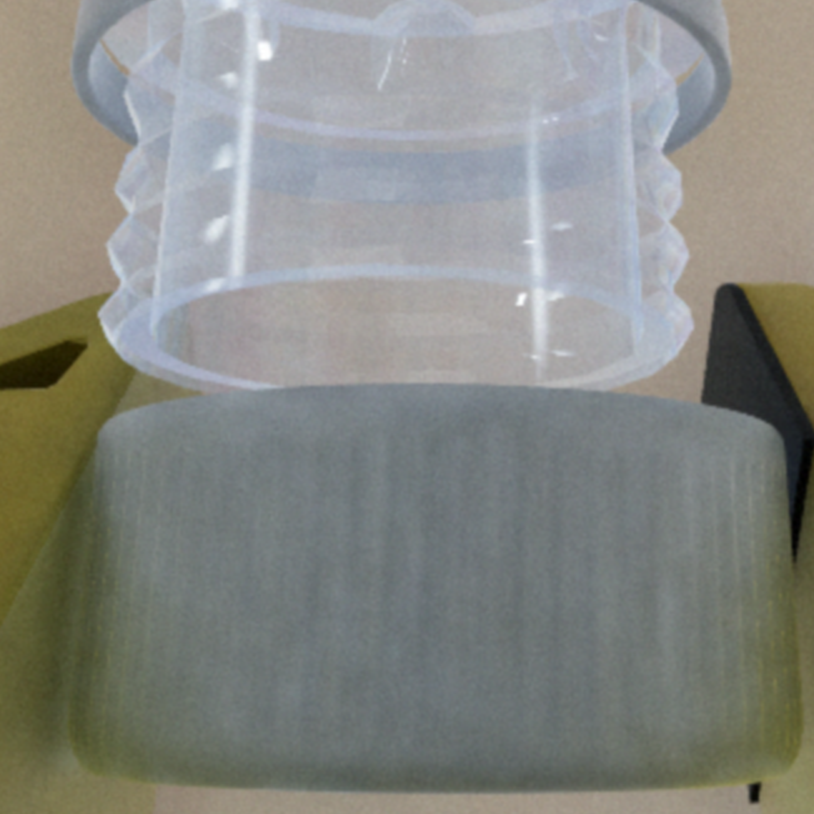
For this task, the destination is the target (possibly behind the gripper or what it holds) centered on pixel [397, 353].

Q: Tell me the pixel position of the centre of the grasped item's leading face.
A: (442, 442)

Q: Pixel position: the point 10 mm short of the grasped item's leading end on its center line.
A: (438, 660)

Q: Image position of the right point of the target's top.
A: (692, 354)

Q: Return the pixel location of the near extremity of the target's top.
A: (394, 269)

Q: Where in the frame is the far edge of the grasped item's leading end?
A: (438, 482)

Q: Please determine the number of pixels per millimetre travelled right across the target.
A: 20.5

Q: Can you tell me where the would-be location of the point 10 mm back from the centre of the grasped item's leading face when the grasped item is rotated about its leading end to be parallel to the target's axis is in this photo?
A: (440, 659)

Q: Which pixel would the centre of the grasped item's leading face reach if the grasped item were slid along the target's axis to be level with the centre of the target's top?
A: (442, 384)

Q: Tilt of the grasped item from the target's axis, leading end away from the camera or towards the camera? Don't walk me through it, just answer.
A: Towards

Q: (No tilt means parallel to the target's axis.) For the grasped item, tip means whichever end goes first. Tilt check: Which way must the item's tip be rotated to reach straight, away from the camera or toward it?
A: The tip must be rotated 2.1° away from the camera.

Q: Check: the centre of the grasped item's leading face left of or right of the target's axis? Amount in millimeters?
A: Right, 2.3 mm

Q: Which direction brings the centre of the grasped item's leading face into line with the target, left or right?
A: Left

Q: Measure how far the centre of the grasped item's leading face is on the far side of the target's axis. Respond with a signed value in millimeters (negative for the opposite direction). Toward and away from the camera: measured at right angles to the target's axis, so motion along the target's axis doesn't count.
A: 7.0

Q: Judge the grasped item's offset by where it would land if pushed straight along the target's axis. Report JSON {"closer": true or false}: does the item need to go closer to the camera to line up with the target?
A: {"closer": true}
